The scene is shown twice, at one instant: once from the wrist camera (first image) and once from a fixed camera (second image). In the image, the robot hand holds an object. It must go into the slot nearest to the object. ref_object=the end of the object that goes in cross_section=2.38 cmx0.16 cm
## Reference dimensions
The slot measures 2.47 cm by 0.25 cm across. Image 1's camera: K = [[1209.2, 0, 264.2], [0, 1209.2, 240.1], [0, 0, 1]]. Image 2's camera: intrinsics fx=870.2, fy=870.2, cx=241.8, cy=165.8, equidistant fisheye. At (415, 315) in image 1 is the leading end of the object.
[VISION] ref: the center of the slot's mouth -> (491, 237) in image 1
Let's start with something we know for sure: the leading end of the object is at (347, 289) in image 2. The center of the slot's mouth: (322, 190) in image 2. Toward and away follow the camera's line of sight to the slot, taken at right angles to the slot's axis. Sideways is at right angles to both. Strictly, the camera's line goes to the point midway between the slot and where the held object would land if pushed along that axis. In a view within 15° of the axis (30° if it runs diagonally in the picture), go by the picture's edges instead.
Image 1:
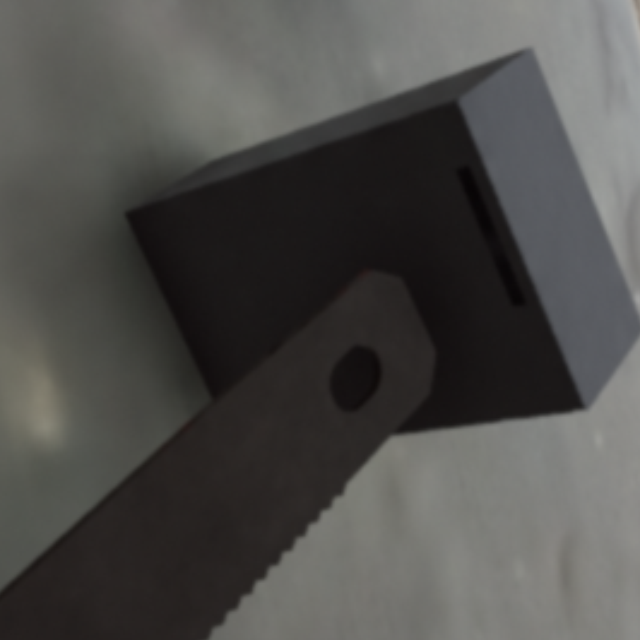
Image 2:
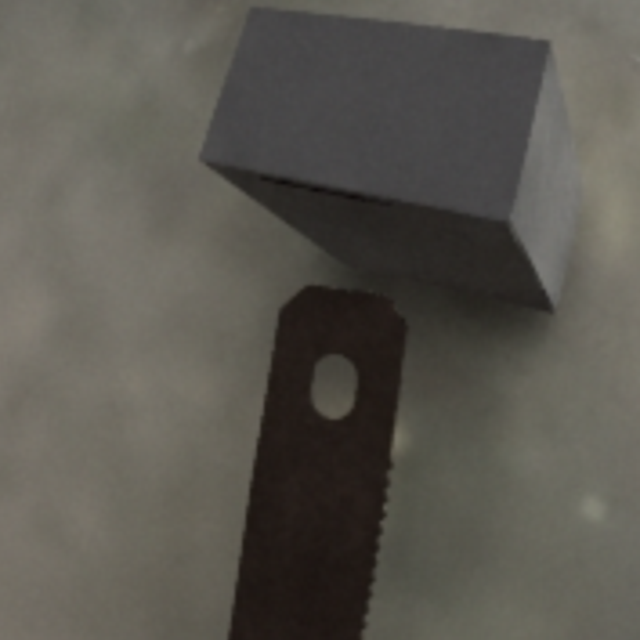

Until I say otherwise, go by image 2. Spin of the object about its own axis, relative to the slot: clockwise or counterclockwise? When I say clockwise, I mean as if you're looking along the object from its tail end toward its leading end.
clockwise
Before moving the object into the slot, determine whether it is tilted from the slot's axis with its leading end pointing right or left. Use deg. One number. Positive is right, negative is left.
-10
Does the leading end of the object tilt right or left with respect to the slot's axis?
left
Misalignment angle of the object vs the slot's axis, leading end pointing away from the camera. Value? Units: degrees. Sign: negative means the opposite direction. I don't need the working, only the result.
-8
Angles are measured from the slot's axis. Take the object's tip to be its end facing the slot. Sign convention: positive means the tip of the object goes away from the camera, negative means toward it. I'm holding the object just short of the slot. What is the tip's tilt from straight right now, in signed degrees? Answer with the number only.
-8
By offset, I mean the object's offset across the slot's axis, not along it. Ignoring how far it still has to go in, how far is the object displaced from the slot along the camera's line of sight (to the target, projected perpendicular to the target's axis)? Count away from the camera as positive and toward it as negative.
+7.0 mm
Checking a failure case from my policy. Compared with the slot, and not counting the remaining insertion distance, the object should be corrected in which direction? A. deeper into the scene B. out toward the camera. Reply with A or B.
B
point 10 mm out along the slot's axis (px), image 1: (464, 262)
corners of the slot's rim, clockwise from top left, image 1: (455, 169), (468, 165), (526, 304), (513, 306)
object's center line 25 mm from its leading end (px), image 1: (320, 409)
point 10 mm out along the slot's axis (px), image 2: (304, 247)
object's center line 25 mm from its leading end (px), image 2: (327, 431)
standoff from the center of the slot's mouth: 13.8 mm
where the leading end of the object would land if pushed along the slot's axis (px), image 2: (369, 213)
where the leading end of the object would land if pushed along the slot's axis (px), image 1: (452, 279)
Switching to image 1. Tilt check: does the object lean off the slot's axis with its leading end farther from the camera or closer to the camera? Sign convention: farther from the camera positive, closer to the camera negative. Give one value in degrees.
-13
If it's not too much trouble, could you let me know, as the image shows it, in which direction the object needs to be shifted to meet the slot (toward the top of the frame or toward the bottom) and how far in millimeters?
Toward the top of the frame, 0.6 mm
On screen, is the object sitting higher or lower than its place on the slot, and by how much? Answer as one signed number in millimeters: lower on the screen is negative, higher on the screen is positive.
-0.6 mm
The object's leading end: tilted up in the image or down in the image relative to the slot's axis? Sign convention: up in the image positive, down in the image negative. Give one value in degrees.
+1
